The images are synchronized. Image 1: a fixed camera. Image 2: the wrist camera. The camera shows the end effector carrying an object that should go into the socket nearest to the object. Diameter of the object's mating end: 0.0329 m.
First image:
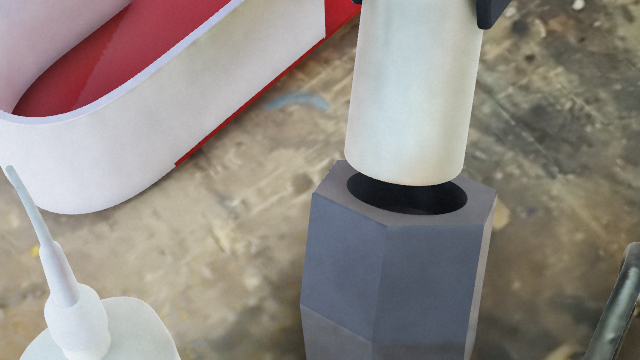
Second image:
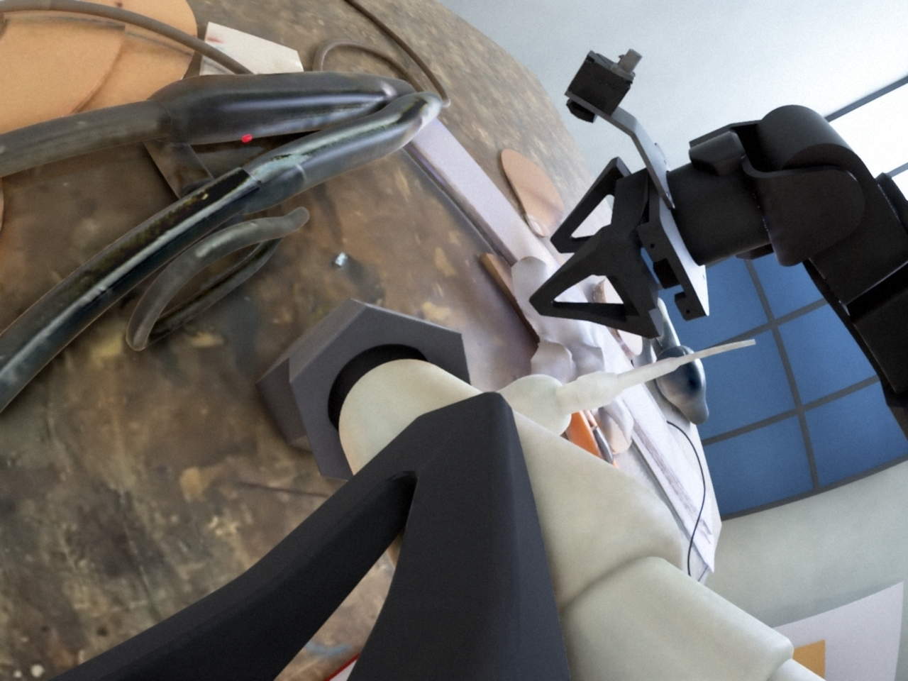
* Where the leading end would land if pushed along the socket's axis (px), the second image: [395, 412]
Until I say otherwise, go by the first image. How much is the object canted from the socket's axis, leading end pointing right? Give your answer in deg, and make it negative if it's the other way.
0
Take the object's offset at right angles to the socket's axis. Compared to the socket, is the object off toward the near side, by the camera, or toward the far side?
Toward the far side, 0.7 mm.
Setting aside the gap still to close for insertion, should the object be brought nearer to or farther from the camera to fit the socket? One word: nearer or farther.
nearer
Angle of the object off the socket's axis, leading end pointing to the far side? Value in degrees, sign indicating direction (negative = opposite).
1
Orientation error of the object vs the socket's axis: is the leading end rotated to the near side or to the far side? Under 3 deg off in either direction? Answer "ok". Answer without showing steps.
ok
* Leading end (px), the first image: [402, 164]
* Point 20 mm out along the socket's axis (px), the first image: [416, 123]
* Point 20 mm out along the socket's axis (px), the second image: [412, 433]
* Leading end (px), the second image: [402, 421]
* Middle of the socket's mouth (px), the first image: [407, 190]
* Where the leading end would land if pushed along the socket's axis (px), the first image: [399, 188]
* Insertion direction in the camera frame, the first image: [-0.11, 0.92, 0.37]
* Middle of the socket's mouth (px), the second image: [391, 406]
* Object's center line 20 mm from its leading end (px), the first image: [411, 96]
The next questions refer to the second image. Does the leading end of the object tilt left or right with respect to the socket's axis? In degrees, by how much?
1 deg left
